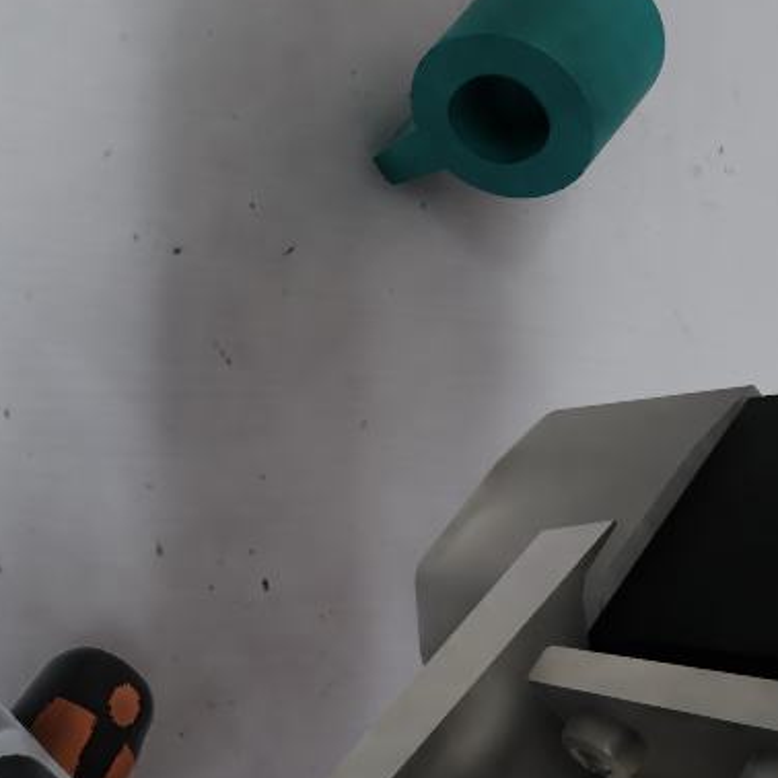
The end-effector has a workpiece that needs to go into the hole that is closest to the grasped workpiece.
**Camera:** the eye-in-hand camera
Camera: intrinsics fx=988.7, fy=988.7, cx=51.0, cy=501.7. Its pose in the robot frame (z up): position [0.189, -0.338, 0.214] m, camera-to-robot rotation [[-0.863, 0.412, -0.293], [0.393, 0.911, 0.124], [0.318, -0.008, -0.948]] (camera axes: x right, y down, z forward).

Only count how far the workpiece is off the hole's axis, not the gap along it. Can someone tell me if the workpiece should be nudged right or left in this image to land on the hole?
It should be nudged left.
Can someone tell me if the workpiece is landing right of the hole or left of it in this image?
It's landing right of it.
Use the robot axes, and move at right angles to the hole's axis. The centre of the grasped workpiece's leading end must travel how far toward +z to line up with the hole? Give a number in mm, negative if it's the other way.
-19
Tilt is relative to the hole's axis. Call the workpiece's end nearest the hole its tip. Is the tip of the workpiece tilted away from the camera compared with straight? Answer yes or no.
yes
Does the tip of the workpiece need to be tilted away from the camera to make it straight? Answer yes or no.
no
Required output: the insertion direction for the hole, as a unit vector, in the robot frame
[-0.92, -0.38, 0.00]
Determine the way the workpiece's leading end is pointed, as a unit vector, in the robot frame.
[-0.86, -0.36, -0.38]
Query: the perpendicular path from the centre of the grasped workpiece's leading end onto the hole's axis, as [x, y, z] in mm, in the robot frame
[2.1, -5.1, -18.9]
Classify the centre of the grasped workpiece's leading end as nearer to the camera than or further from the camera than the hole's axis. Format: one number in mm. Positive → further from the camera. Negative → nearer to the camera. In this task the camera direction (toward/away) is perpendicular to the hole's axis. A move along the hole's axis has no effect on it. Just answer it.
-16
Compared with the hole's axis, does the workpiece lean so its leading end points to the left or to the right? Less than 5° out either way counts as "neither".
left
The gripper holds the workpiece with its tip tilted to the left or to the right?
The tip is tilted to the left.
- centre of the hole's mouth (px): (497, 120)
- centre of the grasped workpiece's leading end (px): (110, 671)
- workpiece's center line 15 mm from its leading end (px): (73, 736)
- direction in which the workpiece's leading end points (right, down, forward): [0.48, -0.67, 0.56]
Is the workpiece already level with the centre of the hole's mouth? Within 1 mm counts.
no
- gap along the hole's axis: 164 mm
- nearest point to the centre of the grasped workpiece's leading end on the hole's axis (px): (57, 639)
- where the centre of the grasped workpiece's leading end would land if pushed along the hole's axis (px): (574, 108)
